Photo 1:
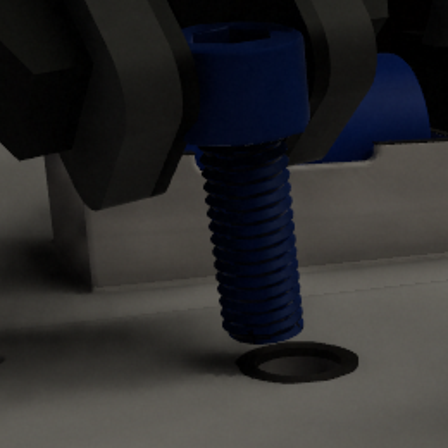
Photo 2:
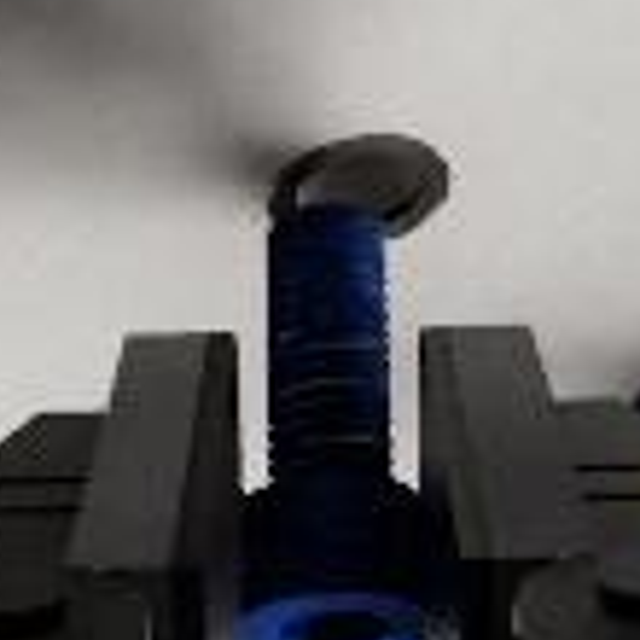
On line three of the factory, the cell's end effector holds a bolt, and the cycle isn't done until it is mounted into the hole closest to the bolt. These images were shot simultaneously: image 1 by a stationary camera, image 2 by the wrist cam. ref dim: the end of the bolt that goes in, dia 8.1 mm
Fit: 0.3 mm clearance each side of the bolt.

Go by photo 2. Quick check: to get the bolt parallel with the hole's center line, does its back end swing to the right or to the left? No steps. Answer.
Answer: right
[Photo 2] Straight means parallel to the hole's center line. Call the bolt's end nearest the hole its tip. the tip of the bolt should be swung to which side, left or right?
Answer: left
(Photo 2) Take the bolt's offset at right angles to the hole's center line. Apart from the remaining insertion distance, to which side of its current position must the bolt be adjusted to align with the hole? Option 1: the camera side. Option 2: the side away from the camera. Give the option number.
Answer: 2
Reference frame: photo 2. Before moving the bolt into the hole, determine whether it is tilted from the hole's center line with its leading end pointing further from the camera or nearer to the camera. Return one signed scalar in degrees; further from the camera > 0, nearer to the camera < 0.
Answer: -5
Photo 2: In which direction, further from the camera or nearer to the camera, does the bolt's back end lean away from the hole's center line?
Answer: further
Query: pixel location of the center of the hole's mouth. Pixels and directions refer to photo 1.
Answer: (298, 361)
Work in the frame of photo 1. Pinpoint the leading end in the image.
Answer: (263, 327)
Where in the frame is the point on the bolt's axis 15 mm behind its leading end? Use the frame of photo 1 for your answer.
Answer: (247, 183)
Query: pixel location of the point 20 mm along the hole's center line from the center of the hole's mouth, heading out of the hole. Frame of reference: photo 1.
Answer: (291, 164)
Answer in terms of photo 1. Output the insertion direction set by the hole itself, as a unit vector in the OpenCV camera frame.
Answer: [-0.02, 0.93, 0.37]
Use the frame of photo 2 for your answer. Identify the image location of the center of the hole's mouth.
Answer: (360, 193)
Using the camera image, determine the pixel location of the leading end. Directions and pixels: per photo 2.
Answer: (325, 229)
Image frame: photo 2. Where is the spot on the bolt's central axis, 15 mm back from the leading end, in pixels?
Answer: (330, 433)
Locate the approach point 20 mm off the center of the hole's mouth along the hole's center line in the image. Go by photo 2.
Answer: (408, 442)
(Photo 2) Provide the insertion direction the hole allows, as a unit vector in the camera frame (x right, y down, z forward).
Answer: [-0.15, -0.79, 0.59]
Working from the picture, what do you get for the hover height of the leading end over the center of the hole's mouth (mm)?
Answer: 4 mm
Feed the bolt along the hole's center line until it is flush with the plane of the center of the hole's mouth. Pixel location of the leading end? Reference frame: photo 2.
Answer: (317, 185)
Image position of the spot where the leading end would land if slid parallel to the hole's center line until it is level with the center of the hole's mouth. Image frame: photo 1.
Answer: (265, 362)
